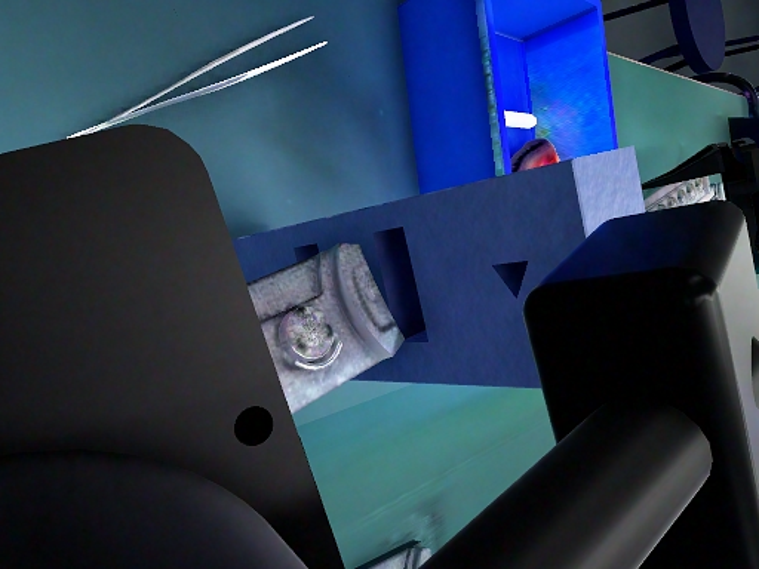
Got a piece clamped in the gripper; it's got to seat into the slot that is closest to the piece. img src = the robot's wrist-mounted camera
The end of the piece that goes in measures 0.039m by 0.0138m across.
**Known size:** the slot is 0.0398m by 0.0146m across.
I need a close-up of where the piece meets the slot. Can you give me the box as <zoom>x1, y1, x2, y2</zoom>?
<zoom>220, 130, 470, 380</zoom>
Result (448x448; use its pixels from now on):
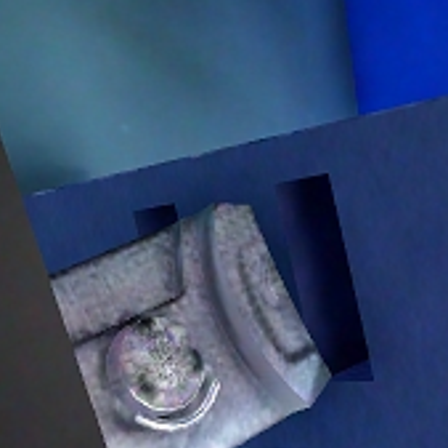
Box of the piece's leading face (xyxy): [203, 202, 328, 400]

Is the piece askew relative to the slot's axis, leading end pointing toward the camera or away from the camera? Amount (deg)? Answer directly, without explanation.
5° toward
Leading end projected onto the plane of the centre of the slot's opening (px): (322, 280)
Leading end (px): (269, 300)
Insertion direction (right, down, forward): [0.68, -0.24, 0.70]
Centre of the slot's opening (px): (323, 281)

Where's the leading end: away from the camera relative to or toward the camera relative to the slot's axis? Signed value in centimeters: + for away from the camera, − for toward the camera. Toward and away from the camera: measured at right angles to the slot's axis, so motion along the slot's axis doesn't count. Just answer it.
+0.03

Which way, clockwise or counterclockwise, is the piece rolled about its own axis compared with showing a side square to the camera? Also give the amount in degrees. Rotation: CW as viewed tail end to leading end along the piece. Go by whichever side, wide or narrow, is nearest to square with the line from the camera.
1° clockwise

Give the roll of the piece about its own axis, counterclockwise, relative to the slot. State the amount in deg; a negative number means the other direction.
+13
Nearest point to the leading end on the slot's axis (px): (270, 300)
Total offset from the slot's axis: 0.03 cm
